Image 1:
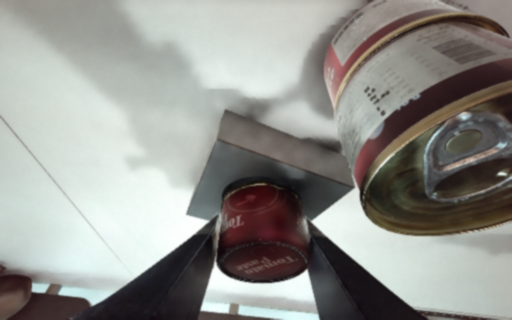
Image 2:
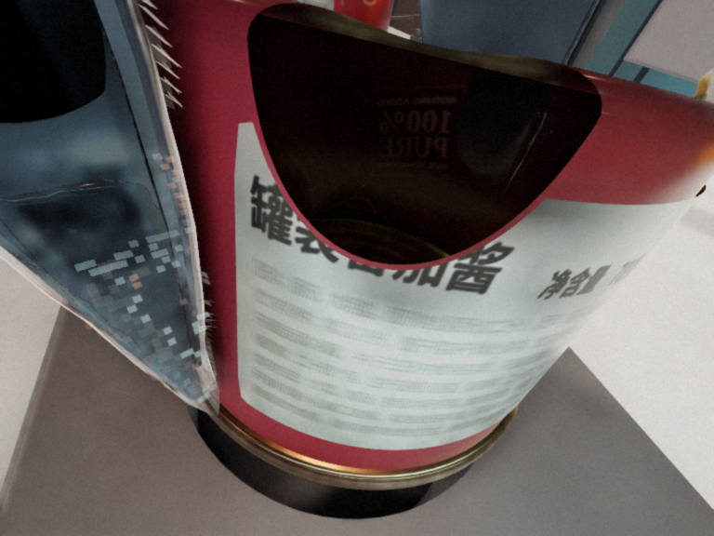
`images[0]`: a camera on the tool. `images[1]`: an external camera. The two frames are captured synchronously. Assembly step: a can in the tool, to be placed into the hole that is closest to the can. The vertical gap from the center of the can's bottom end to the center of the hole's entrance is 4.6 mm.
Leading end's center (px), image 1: (261, 207)
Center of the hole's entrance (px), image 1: (261, 201)
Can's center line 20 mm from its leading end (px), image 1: (262, 234)
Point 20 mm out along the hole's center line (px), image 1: (259, 228)
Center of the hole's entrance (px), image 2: (350, 328)
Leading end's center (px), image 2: (357, 311)
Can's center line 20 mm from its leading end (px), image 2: (385, 207)
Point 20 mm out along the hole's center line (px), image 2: (377, 244)
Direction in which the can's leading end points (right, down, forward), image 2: [-0.19, 0.79, 0.58]
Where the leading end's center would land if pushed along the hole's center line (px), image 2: (352, 327)
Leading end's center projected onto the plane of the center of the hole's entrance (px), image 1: (261, 201)
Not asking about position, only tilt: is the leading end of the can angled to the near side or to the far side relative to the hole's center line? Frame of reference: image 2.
Near side
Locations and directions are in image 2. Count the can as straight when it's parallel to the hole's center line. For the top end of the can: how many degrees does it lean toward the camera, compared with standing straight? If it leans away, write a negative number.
-7°
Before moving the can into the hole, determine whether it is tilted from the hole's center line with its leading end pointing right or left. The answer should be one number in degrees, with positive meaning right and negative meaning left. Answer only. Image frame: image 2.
3
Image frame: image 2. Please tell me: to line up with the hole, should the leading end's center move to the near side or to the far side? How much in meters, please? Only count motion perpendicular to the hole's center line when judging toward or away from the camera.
0.000 m
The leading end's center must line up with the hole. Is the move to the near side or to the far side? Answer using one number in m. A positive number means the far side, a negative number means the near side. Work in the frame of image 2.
0.000
